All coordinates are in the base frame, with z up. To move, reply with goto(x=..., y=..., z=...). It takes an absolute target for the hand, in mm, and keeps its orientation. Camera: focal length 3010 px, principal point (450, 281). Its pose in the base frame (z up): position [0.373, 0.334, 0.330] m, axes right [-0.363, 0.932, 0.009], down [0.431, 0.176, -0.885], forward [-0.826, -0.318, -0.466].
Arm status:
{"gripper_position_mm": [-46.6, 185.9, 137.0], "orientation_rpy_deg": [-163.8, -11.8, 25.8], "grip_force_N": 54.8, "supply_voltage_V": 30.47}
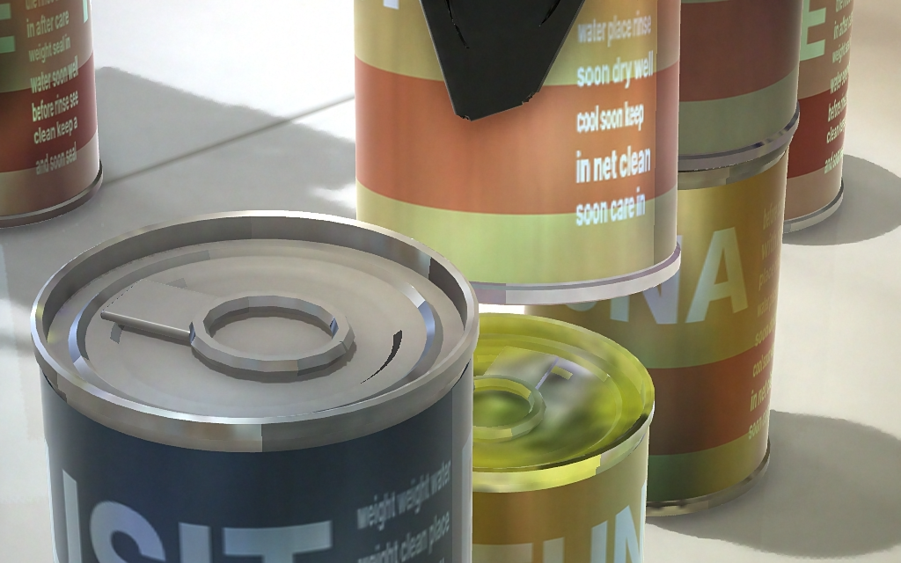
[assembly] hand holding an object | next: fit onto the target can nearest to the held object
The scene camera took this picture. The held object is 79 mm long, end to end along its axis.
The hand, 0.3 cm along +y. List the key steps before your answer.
Now at [-46.6, 185.9, 137.0]
Move by [0.0, 3.0, 0.0]
x: -46.6 + 0.0 = -46.6
y: 185.9 + 3.0 = 188.9
z: 137.0 + 0.0 = 137.0
So: goto(x=-46.6, y=188.9, z=137.0)
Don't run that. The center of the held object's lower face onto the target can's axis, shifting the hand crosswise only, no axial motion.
goto(x=-45.1, y=183.1, z=137.0)
